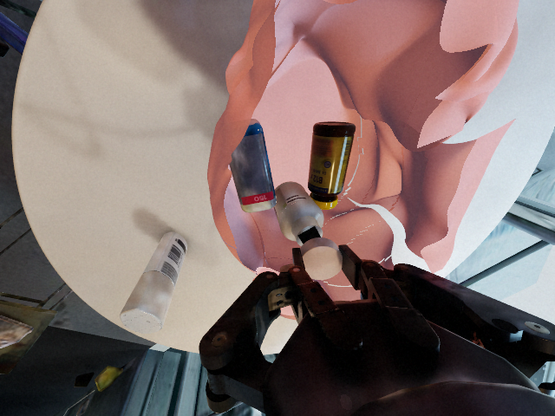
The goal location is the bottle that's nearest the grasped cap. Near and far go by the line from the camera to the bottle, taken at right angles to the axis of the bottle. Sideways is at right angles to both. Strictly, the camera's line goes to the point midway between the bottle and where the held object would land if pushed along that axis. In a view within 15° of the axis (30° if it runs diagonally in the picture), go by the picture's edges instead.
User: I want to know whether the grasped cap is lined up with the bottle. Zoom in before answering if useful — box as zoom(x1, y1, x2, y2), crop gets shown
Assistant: zoom(250, 210, 350, 310)
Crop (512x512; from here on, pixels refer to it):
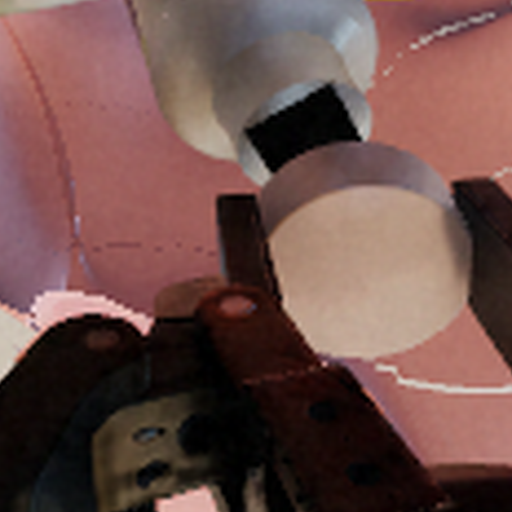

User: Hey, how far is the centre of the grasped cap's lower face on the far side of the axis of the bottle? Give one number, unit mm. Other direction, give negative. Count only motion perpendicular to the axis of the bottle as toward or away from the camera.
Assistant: -0.6

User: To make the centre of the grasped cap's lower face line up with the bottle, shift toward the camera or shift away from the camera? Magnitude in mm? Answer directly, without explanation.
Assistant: away, 0.6 mm

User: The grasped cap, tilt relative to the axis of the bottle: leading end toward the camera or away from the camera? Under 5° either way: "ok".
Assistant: away

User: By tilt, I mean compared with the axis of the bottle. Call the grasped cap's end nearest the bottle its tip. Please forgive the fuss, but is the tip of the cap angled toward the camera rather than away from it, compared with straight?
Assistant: No
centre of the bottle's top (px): (305, 137)
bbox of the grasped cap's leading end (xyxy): [247, 141, 454, 308]
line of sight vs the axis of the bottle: 46°
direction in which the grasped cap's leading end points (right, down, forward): [0.03, -0.39, 0.92]
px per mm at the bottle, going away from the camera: 3.3
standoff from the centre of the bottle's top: 26.4 mm
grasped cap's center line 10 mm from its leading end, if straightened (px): (373, 269)
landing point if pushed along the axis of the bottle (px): (301, 137)
